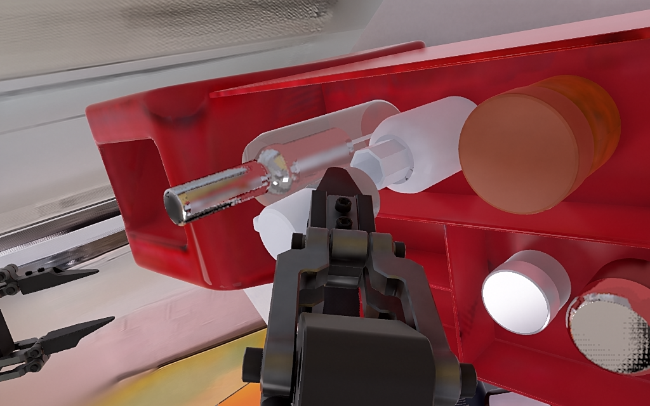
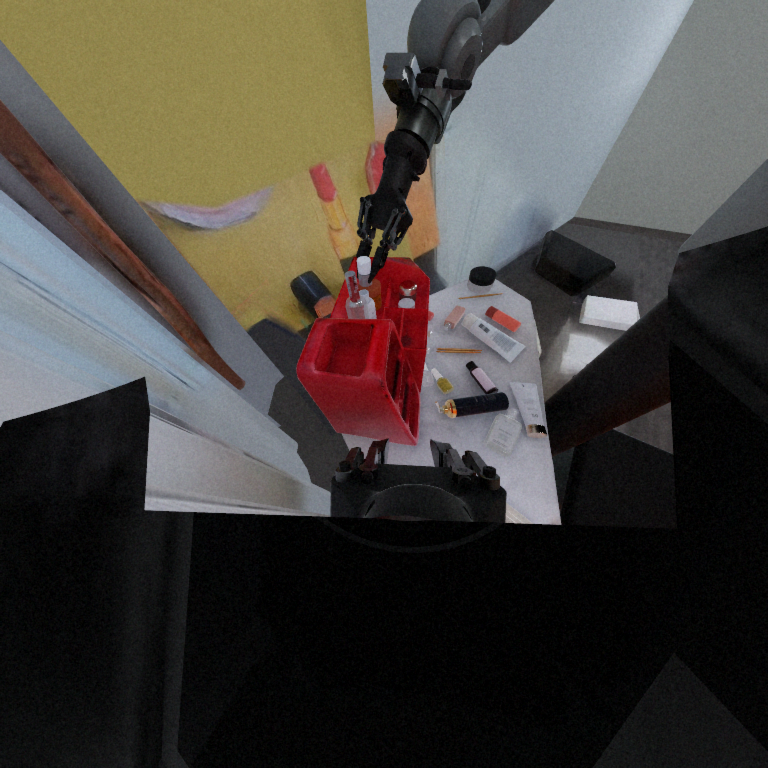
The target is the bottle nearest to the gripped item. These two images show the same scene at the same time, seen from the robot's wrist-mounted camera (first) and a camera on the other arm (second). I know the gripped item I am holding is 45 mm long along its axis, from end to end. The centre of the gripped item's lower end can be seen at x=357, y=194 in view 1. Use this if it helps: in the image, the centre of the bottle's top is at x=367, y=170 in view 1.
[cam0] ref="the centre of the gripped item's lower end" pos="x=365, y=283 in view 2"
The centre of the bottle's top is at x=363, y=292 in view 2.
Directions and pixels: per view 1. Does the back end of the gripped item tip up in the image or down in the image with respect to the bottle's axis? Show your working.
Leading end at x=357, y=194
30 mm back along its center line: x=306, y=222
If it were straight, that would be at x=306, y=218
The difference has a component of 3.6 px down in the image
At about 2.63 px/mm, that's 3.6 / 2.63 = 1.4 mm
Its back end leans asin(1.4 / 30) = 3° that way, so its leading end points up in the image
So: Down
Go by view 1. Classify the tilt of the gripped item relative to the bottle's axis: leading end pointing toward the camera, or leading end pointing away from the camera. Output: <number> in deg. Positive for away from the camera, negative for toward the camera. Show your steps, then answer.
If it were straight, the gripped item would be seen about 46° from end-on
It's seen about 47° from end-on
Its back end leans 47 - 46 = 1° away from the camera, so its leading end points toward the camera
So: -1
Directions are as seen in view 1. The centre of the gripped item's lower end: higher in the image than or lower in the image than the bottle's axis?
Lower
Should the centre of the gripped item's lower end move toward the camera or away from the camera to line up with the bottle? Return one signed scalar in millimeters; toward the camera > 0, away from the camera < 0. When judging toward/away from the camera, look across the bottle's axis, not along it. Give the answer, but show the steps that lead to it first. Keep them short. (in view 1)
View 1: leading end at x=357, y=194, bottle at x=367, y=170
View 2: leading end at x=365, y=283, bottle at x=363, y=292
Let g be the gap along the axis, d the offset away from view 1's camera, and s the offset downward in view 1
s ≈ 7.6 mm
In view 1 it looks 7.6 mm out along the axis: 0.69 g + 0.73 d - 0.02 s = 7.6
In view 2 it looks 15.5 mm out along the axis: 0.83 g - 0.56 d + 0.04 s = 15.5
Solving: g = 15.6 mm, d = -4.1 mm
So: -4.1
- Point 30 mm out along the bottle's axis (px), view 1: x=320, y=190
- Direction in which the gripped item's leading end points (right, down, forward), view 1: [0.69, -0.37, 0.63]
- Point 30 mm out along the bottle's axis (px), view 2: x=361, y=277
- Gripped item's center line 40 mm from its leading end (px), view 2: x=363, y=262
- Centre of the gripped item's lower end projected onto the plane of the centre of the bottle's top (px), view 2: x=366, y=290
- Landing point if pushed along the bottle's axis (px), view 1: x=380, y=183
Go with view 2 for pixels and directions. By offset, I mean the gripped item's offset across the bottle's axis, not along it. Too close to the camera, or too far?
Too far.
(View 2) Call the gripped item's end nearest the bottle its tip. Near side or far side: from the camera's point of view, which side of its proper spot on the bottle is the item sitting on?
Far side
